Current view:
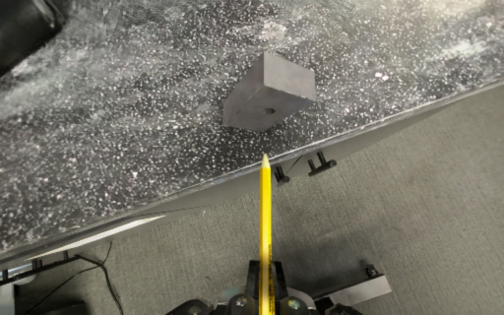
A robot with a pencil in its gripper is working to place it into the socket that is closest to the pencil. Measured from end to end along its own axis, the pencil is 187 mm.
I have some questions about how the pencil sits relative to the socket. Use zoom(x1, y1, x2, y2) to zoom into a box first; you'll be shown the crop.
zoom(170, 60, 310, 200)
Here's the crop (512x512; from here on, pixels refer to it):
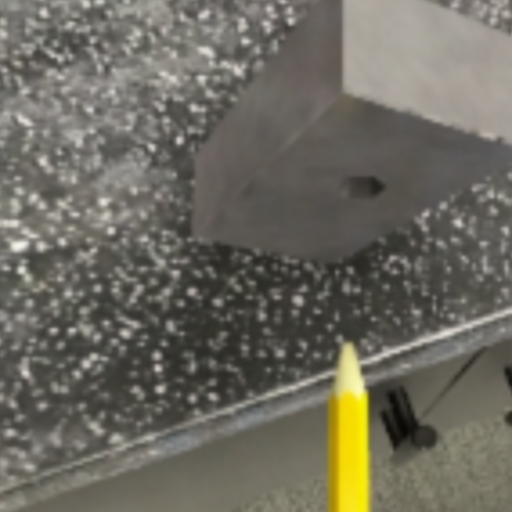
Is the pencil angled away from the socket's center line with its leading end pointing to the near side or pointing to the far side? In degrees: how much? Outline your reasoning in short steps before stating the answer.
If it were straight, the pencil would be seen about 77° from end-on
It's seen about 79° from end-on
Its rear end leans 79 - 77 = 2° to the far side, so its leading end points to the near side
Answer: Near side, 2°
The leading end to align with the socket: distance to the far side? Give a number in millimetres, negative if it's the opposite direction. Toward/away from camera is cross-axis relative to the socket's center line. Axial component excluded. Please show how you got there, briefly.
Leading end at (348, 341), socket at (359, 187)
Gap along the axis ≈ 30.5 mm
Pushed straight in, it lands at (347, 196)
Its miss has a component of 8.7 px to the far side
Scale that way ≈ 2.13 px/mm
Offset = 8.7 / 2.13 = 4.1 mm
Answer: -4.1
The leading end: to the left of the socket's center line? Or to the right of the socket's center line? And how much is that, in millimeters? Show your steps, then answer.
Leading end at (348, 341), socket at (359, 187)
Gap along the axis ≈ 30.5 mm
Pushed straight in, it lands at (347, 196)
Its miss has a component of 11.8 px left
Scale that way ≈ 4.97 px/mm
Offset = 11.8 / 4.97 = 2.4 mm
Answer: Left, 2.4 mm
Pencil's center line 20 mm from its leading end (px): (348, 444)
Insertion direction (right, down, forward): [0.01, -0.98, 0.20]
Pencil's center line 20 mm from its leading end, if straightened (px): (348, 444)
